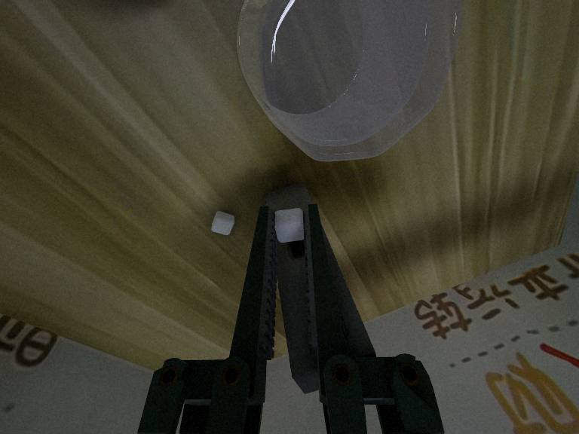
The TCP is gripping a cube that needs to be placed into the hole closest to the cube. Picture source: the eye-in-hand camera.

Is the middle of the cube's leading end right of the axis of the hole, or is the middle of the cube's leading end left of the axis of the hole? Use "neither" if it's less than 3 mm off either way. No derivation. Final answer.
Left
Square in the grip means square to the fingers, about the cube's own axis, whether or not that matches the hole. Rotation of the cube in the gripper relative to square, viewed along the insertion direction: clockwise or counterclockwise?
Counterclockwise
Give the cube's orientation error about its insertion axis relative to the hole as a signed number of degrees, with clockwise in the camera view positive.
5°
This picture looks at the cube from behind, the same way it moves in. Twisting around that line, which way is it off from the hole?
Clockwise.
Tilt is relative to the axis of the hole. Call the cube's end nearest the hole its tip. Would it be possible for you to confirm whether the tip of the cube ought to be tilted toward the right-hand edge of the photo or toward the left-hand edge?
It ought to be tilted toward the right-hand edge.
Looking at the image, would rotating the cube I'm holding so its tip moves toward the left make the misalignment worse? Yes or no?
Yes
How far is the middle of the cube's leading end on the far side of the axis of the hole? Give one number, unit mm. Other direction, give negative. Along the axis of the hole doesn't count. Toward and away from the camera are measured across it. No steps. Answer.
-0.8
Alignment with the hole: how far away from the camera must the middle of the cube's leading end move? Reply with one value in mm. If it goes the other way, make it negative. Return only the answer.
+0.8
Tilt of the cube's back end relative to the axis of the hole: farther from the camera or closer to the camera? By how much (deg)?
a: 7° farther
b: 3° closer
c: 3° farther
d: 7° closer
d
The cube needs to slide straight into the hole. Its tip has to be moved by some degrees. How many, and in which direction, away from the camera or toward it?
7 degrees, toward the camera.
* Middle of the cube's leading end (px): [291, 234]
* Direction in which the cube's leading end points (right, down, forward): [0.12, 0.69, 0.71]
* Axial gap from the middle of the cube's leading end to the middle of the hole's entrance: 12.6 mm
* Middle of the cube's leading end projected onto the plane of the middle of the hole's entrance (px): [296, 249]
